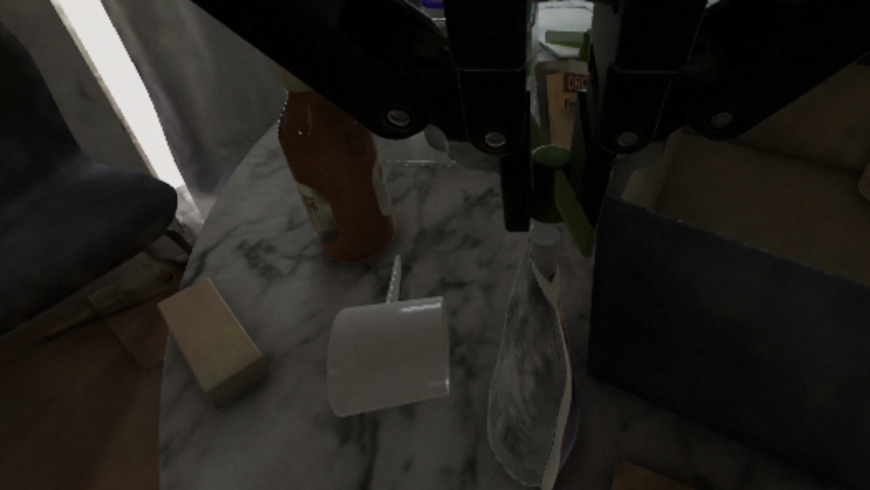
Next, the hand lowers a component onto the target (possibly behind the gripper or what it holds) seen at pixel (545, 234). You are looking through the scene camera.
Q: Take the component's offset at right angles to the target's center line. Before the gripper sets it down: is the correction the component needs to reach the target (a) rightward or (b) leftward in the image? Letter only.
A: b

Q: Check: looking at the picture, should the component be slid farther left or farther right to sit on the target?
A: Farther left

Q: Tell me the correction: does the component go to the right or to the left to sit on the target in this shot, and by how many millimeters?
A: To the left, 1.6 millimeters
